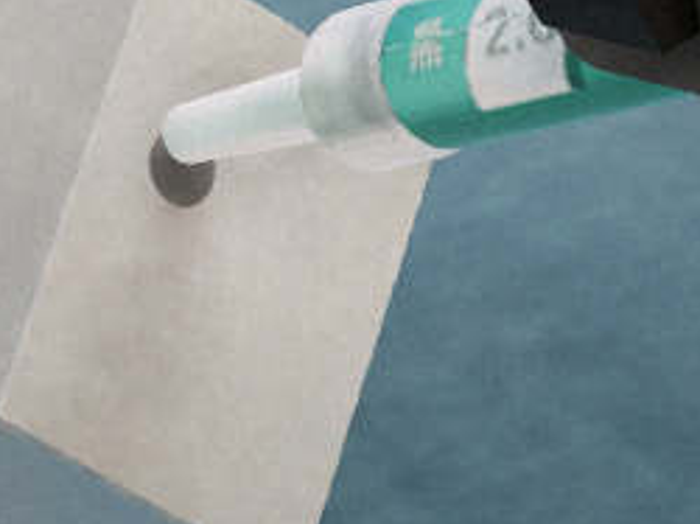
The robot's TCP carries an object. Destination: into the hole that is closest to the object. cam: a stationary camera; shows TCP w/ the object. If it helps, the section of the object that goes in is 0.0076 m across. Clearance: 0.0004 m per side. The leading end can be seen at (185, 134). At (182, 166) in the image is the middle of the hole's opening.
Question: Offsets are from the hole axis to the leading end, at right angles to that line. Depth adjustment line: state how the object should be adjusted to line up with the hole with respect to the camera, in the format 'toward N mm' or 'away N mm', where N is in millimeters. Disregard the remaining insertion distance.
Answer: toward 0.7 mm

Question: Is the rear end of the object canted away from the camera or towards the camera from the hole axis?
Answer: towards

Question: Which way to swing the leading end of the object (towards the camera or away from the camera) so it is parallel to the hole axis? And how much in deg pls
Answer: 1.5° towards

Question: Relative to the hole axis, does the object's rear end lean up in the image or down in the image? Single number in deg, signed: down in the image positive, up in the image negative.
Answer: -1.2
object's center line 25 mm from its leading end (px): (332, 98)
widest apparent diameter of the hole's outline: 82 px
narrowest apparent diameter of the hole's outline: 65 px
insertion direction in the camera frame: [-0.57, 0.14, 0.81]
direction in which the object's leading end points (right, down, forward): [-0.54, 0.16, 0.83]

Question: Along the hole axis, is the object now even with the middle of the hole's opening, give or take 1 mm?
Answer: yes
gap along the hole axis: 0.8 mm
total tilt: 1.9°
